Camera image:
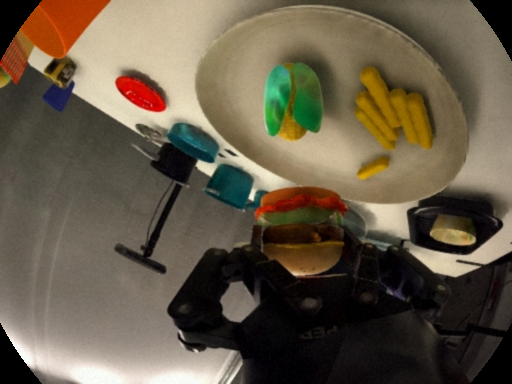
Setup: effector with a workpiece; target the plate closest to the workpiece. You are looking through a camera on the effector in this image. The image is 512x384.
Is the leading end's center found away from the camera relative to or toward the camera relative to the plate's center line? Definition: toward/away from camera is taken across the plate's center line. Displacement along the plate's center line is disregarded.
Away
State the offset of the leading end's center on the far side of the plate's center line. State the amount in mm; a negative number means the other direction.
10.6
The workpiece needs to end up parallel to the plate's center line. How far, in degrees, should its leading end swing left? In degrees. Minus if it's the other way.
-22
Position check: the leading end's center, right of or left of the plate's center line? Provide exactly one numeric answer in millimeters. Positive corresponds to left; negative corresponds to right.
2.3
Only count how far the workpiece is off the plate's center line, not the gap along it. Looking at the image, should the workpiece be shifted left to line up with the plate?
No
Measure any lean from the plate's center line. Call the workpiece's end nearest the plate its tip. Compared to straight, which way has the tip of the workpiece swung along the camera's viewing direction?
Away from the camera
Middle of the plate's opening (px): [320, 148]
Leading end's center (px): [299, 199]
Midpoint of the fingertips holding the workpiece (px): [299, 232]
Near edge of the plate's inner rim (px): [356, 16]
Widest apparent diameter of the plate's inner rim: 279 px
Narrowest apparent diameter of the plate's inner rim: 174 px
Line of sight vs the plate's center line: 60°
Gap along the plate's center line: 48.1 mm
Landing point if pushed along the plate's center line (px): [316, 152]
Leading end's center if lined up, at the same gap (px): [303, 197]
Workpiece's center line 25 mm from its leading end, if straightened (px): [289, 225]
